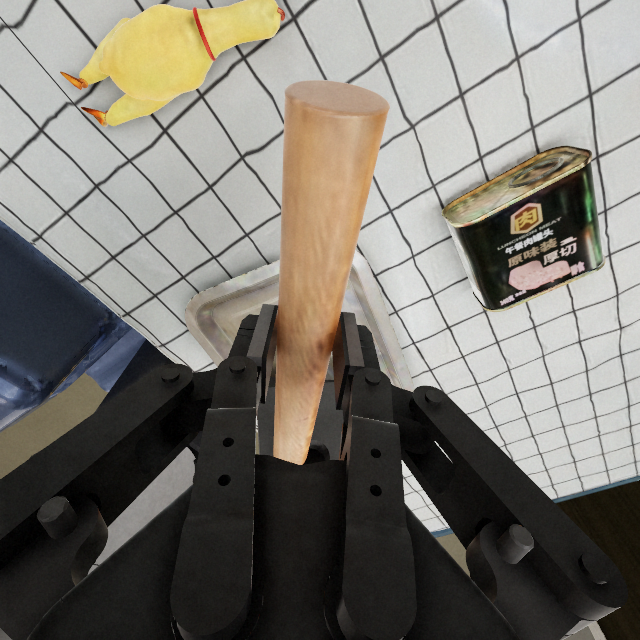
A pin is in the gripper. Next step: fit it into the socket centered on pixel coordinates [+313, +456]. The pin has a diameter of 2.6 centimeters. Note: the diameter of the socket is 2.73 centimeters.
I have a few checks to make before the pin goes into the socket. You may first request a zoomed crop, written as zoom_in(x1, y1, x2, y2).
zoom_in(220, 360, 350, 490)
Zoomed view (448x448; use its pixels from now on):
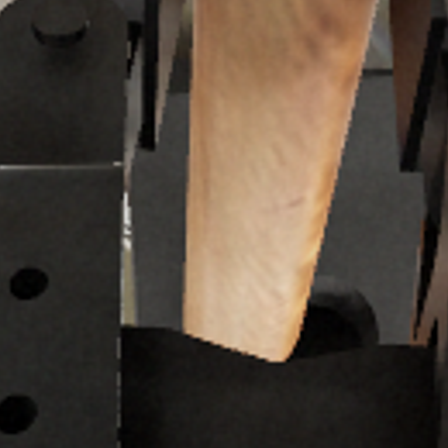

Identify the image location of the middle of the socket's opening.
[321, 332]

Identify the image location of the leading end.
[242, 318]

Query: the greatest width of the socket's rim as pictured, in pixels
120 px

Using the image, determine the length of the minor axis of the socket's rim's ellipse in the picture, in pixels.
114 px

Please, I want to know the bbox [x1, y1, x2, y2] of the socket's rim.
[263, 275, 378, 394]

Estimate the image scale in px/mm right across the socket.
4.3

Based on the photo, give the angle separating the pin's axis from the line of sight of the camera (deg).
19.4°

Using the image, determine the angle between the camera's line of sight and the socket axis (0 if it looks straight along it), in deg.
20.2°

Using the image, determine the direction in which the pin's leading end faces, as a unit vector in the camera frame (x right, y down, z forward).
[-0.11, 0.66, 0.75]

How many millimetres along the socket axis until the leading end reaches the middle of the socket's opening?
14.0 mm

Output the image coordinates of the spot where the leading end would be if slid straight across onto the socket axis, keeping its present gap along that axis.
[328, 311]

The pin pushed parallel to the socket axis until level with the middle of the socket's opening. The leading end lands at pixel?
[238, 340]

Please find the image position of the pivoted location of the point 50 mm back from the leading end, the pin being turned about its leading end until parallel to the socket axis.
[261, 223]

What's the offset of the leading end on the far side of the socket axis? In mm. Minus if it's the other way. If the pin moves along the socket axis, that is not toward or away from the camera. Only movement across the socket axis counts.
-6.9

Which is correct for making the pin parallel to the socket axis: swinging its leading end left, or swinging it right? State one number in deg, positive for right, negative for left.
-1.1

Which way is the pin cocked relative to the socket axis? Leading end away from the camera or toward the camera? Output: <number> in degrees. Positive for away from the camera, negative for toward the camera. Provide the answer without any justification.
0.6
